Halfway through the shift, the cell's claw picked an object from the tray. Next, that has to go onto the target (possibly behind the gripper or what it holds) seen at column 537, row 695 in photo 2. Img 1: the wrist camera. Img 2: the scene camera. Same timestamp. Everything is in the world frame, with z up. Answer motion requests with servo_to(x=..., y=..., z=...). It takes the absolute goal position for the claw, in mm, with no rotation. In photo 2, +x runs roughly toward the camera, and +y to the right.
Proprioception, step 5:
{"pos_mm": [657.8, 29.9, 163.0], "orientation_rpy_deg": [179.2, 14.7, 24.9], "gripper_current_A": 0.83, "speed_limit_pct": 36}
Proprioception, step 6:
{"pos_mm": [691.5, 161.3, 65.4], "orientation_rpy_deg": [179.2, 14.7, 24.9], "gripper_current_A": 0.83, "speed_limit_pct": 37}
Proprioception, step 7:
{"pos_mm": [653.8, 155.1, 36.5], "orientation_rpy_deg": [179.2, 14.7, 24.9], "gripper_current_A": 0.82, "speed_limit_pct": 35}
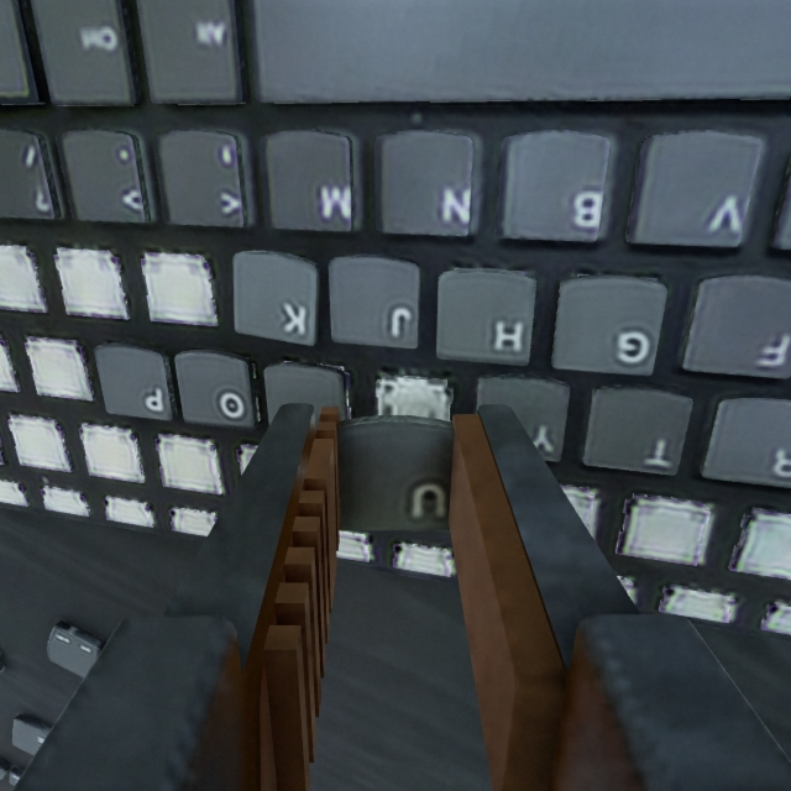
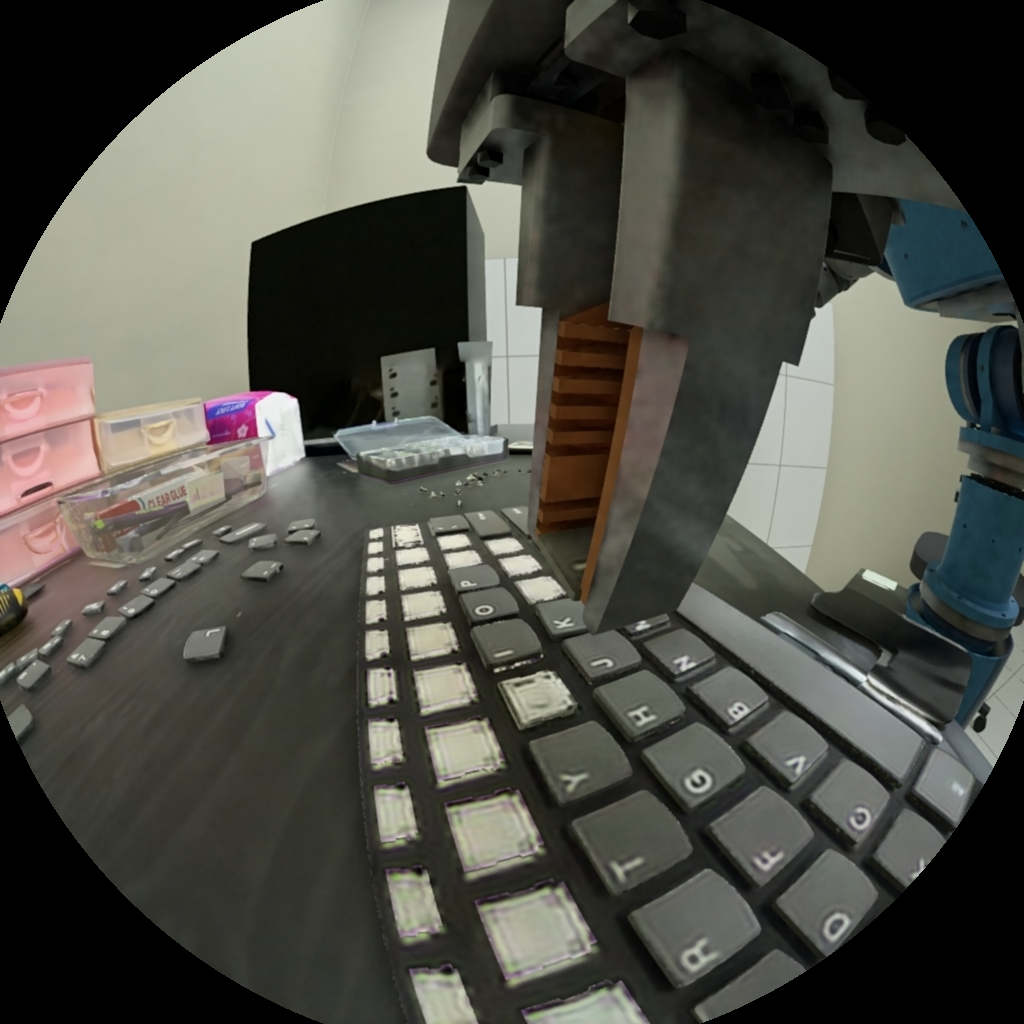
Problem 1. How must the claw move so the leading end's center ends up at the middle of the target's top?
servo_to(x=653.0, y=145.8, z=3.5)
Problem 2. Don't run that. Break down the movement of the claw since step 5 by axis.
[-4.0, 125.2, -126.5]
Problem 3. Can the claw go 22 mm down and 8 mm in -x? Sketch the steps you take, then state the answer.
Now at [653.8, 155.1, 36.5]
Move by [-8.0, 0.0, -22.0]
x: 653.8 - 8.0 = 645.8
y: 155.1 + 0.0 = 155.1
z: 36.5 - 22.0 = 14.5
Final answer: servo_to(x=645.8, y=155.1, z=14.5)
